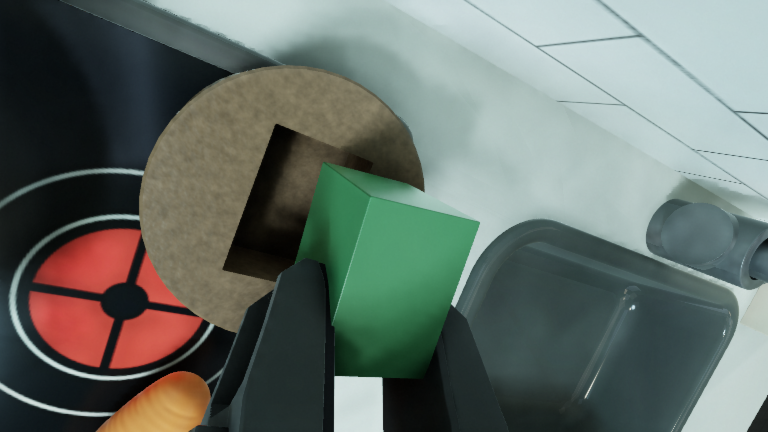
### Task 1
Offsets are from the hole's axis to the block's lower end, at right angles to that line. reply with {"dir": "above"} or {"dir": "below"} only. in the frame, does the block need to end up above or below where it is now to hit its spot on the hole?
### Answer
{"dir": "above"}
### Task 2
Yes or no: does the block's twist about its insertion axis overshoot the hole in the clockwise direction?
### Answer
No
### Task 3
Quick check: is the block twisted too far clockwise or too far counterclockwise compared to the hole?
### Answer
counterclockwise
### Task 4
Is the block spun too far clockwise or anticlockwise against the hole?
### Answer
anticlockwise
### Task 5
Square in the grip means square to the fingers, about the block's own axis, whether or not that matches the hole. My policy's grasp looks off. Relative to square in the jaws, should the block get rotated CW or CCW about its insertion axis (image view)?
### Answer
CW
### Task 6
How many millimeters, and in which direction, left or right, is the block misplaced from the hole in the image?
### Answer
13 mm, right
